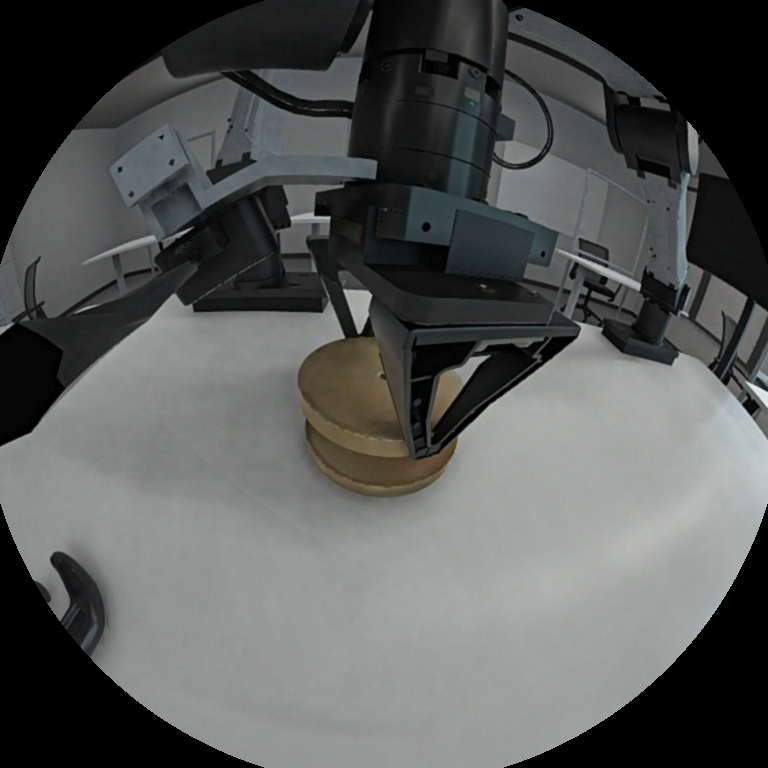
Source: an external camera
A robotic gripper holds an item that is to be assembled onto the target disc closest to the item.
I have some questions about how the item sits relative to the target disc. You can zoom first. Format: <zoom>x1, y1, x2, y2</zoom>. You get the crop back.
<zoom>220, 250, 540, 570</zoom>
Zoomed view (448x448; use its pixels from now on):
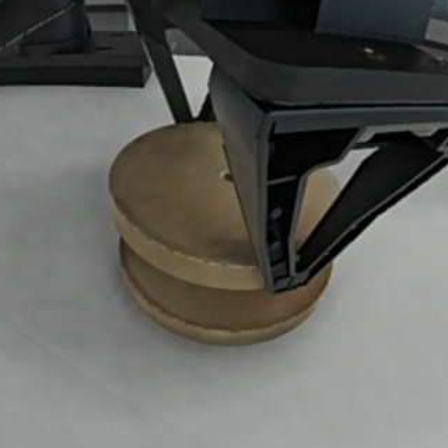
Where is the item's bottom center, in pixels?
(226, 199)
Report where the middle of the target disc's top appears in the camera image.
(227, 237)
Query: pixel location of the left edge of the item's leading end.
(115, 181)
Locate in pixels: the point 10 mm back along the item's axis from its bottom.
(230, 178)
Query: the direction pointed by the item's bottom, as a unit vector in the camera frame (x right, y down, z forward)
[-0.14, 0.80, 0.59]
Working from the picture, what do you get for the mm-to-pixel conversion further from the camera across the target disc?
1.7
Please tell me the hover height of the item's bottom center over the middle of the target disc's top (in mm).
18.2 mm
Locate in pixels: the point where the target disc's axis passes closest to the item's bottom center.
(231, 205)
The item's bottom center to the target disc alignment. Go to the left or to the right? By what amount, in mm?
Right, 2.2 mm
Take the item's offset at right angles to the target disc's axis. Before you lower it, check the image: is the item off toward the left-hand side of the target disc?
Yes
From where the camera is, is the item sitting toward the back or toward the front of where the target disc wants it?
back
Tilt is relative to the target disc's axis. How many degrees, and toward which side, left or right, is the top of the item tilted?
4 degrees, right
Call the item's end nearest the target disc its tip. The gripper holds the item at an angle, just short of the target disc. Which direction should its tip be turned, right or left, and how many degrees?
Right, 4 degrees
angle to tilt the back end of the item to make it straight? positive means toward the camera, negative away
+2°
